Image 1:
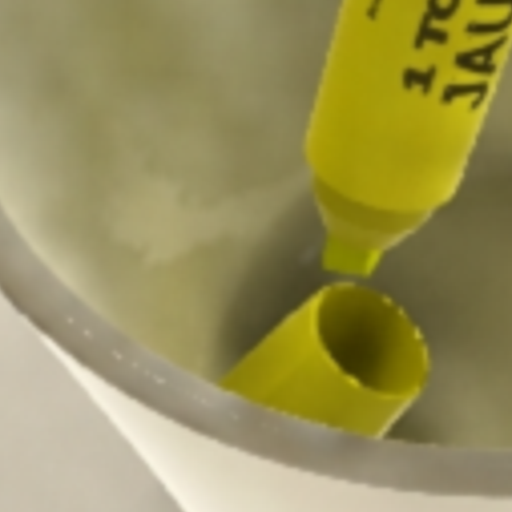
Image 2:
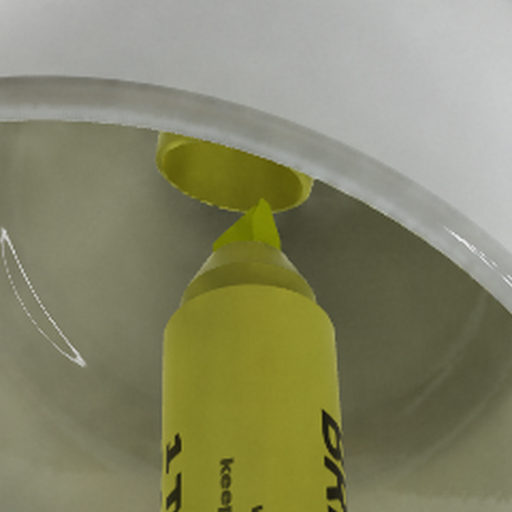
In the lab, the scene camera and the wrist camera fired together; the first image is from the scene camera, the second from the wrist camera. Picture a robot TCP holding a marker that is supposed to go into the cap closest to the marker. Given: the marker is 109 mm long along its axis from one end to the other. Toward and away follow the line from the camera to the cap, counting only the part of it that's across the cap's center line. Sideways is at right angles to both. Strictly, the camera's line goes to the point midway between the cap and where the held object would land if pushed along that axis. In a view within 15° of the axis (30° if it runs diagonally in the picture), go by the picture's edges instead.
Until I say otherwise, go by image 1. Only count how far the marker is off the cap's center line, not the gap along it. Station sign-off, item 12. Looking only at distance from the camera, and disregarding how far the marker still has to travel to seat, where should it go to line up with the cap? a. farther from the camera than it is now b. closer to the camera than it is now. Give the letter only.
a

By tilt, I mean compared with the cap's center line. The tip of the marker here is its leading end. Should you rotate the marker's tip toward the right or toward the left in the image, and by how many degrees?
Toward the left, 20°
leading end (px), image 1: (340,275)
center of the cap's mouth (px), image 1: (371,339)
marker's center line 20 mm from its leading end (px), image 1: (388,127)
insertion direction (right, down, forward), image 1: [-0.65, 0.60, 0.46]
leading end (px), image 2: (250,208)
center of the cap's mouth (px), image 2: (232,177)
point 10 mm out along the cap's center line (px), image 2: (212,265)
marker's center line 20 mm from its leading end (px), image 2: (254,371)
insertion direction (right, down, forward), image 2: [0.18, -0.93, 0.33]
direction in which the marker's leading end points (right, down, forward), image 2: [-0.05, -0.81, 0.58]
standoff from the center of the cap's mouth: 6.9 mm
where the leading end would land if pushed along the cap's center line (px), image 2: (263,146)
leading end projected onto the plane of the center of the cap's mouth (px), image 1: (305,311)

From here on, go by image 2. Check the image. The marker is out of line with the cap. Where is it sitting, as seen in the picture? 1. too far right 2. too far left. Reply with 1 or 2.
1

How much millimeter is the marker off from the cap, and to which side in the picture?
2.4 mm to the right

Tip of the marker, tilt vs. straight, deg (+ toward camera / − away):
-18°
